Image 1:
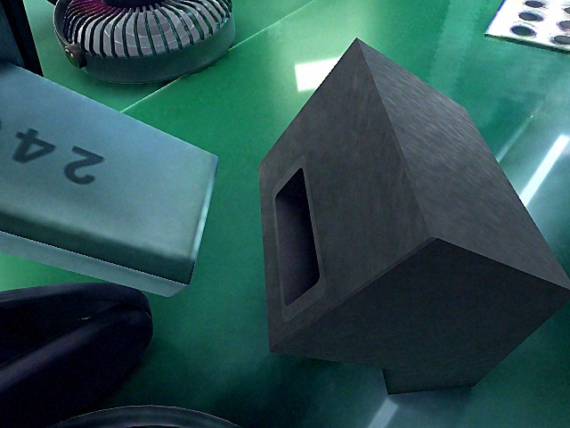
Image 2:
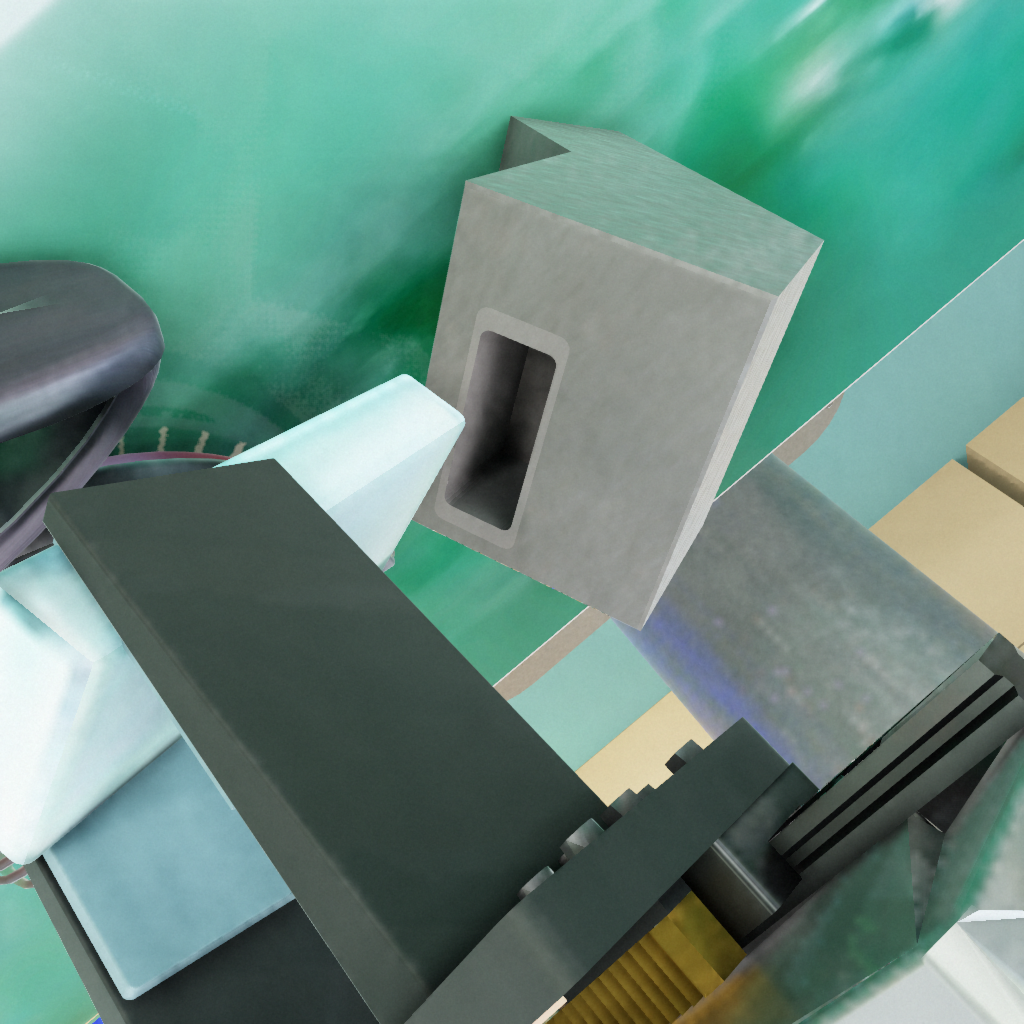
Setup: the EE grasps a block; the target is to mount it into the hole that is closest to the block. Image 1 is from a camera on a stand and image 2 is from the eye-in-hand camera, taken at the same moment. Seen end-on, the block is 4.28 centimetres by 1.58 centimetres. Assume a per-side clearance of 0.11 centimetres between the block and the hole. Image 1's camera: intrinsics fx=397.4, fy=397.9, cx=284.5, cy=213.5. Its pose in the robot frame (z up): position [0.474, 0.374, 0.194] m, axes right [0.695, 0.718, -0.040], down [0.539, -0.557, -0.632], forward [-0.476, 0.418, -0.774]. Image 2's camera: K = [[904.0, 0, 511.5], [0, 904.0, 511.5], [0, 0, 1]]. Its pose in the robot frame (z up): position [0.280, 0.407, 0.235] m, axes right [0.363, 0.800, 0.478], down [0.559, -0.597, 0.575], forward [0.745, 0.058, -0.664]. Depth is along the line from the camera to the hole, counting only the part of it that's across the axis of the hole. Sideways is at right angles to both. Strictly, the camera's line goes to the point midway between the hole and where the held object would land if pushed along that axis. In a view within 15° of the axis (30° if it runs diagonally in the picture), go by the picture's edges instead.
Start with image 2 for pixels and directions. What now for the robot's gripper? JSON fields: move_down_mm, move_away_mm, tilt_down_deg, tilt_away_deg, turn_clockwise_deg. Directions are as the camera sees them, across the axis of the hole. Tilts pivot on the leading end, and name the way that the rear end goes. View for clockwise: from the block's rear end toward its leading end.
{"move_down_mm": 6.3, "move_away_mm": -5.8, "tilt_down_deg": 1, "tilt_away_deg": 4, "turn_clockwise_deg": -14}
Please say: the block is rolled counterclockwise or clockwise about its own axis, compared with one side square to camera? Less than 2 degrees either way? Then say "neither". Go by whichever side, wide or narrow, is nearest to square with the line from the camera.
counterclockwise
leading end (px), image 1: (198, 225)
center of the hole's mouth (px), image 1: (294, 231)
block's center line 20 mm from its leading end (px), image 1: (131, 200)
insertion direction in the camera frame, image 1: [0.84, 0.29, 0.46]
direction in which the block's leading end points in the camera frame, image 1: [0.83, 0.35, 0.43]
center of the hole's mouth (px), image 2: (496, 435)
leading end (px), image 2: (393, 476)
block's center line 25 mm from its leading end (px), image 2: (322, 524)
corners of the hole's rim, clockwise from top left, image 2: (482, 327), (558, 358), (509, 533), (442, 501)
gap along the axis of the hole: 29.1 mm
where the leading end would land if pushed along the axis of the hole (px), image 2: (462, 426)
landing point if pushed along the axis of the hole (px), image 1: (280, 249)
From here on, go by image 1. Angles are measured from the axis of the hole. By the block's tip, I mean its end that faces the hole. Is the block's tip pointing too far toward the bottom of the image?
Yes
